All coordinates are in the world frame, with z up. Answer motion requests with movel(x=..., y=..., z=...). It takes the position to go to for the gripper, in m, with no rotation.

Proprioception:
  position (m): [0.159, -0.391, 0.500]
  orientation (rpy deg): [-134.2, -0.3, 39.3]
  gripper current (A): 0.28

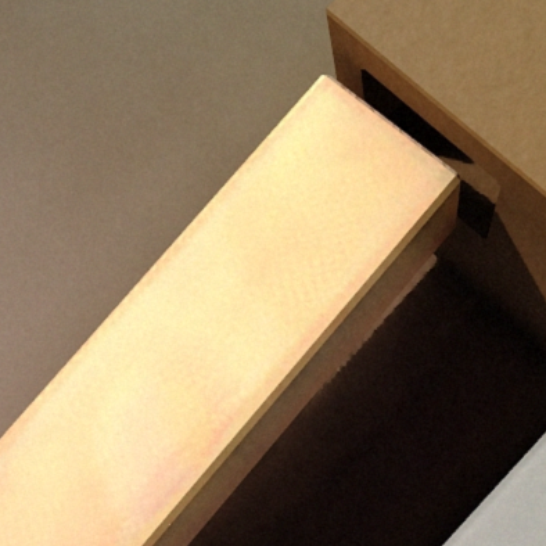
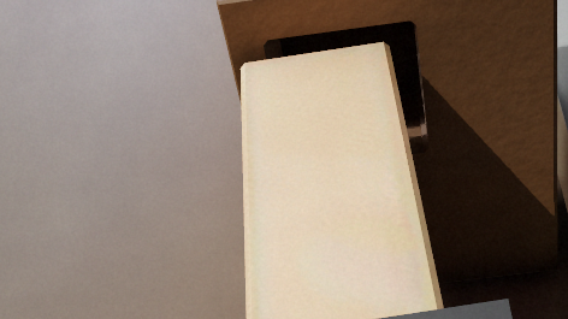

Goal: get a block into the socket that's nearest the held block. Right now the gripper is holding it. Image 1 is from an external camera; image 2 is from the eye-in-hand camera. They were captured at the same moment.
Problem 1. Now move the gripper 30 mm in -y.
movel(x=0.159, y=-0.421, z=0.500)
